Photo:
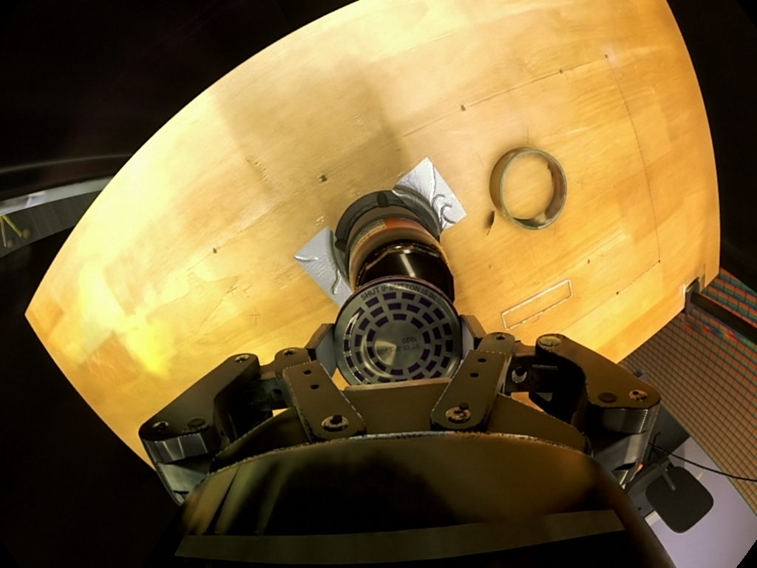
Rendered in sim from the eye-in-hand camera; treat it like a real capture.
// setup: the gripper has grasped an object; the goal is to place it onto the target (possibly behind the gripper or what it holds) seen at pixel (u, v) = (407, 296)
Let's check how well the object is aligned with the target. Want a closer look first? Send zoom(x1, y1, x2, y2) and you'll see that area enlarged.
zoom(290, 180, 550, 440)
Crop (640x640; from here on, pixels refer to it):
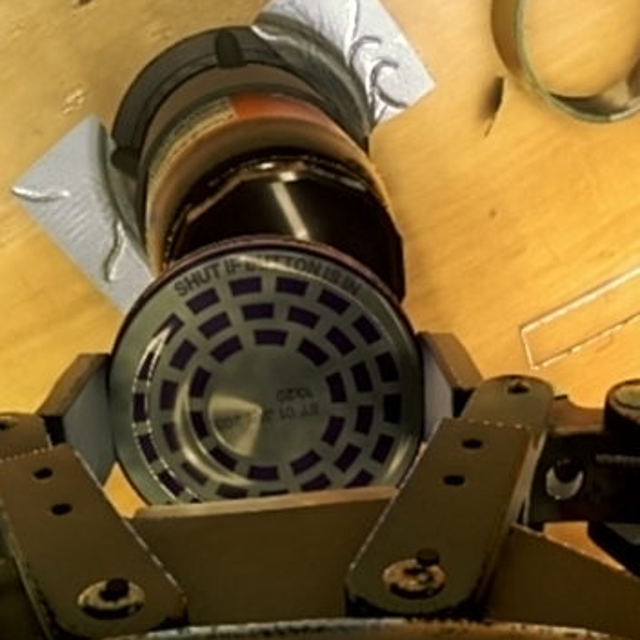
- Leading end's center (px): [266, 396]
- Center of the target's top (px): [290, 287]
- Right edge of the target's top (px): [405, 252]
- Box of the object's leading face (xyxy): [107, 235, 425, 539]
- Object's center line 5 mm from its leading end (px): [266, 403]
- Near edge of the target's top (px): [258, 174]
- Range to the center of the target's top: 18.9 cm
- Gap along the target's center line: 36 mm
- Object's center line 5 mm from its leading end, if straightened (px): [269, 409]
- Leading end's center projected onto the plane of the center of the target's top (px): [248, 318]

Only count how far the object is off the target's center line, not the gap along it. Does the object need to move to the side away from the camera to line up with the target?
No

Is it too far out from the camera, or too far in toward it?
Too far out from the camera, 5 mm.

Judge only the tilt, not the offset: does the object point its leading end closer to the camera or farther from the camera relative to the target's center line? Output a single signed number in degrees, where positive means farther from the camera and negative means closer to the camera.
16

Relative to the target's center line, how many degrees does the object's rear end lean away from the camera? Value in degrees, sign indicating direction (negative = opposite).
-16

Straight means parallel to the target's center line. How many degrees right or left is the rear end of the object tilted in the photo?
2° left.
